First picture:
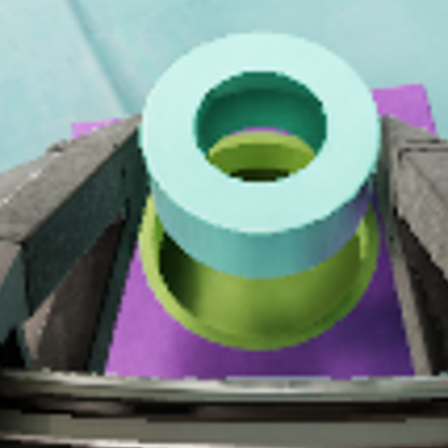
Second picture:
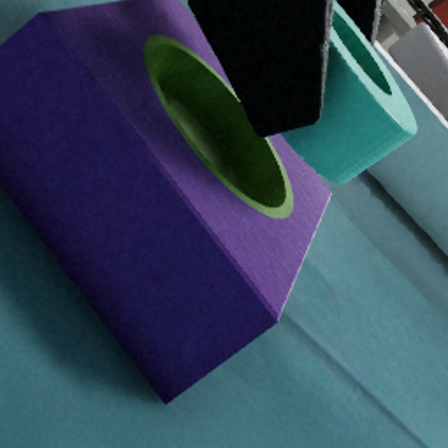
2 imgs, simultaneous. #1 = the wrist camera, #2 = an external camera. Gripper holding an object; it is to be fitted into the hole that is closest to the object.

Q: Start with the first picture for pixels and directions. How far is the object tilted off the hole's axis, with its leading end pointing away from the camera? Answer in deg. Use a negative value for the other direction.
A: -2
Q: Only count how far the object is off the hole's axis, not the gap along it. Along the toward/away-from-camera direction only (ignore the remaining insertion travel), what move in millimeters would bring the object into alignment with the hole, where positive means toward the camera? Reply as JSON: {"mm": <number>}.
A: {"mm": 5}
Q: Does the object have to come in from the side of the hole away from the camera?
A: Yes
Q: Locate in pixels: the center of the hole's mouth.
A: (259, 235)
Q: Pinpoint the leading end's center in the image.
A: (261, 178)
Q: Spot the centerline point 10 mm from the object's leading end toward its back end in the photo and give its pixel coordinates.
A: (260, 151)
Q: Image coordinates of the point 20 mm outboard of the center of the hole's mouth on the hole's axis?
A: (256, 190)
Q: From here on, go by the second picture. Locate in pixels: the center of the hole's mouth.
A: (221, 123)
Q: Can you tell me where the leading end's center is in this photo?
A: (287, 99)
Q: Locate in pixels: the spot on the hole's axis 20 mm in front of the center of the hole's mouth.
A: (290, 67)
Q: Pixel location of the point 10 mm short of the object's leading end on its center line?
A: (323, 73)
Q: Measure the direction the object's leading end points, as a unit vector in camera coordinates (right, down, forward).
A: [-0.78, 0.59, 0.19]
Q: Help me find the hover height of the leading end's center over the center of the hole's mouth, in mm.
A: 15 mm
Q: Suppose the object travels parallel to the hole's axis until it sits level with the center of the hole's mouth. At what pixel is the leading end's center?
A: (233, 142)
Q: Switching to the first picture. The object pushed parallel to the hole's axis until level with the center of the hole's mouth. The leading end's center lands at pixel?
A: (262, 213)
